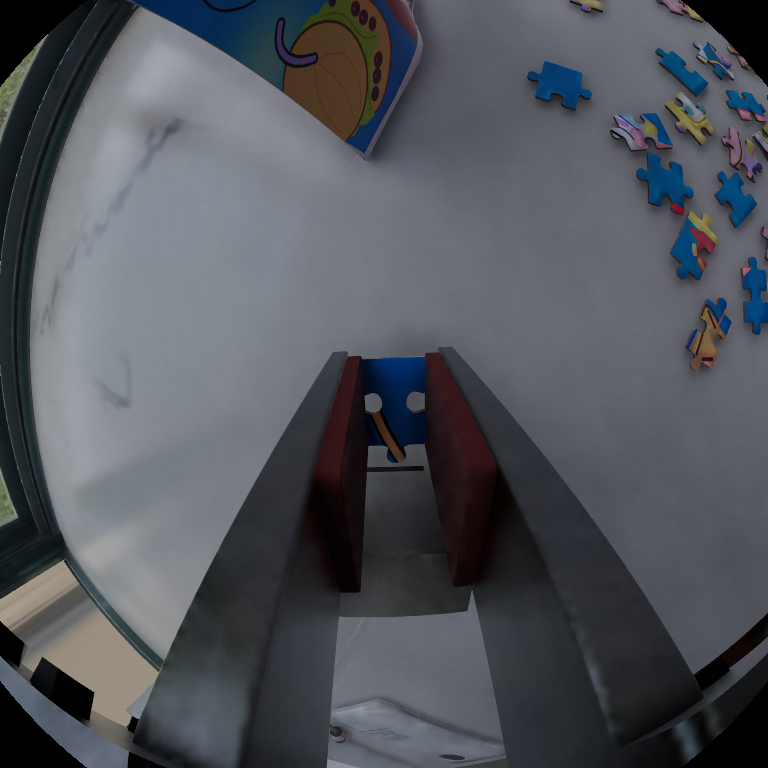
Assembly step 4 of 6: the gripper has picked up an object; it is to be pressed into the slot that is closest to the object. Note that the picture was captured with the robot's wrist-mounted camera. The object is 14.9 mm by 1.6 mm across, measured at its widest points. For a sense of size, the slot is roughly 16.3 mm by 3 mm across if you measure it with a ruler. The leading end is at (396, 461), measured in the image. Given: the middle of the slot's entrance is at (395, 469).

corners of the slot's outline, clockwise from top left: (365, 467), (423, 465), (425, 470), (365, 472)
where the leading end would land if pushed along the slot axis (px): (396, 488)

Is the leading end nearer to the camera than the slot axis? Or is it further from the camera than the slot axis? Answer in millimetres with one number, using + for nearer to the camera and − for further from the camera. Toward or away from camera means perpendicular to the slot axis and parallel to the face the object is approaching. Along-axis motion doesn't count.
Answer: 10.7

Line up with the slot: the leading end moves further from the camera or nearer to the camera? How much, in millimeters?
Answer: 10.7 mm further

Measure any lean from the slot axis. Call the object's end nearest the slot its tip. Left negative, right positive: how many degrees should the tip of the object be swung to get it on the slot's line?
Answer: -2°

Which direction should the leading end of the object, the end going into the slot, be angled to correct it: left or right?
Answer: left
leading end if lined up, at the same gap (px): (394, 444)
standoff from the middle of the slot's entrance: 7.5 mm

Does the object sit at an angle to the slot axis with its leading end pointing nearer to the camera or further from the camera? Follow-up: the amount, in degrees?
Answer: 0°
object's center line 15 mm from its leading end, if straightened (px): (395, 400)
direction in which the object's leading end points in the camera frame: [0.05, 0.97, 0.22]
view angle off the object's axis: 64°
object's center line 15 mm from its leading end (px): (394, 401)
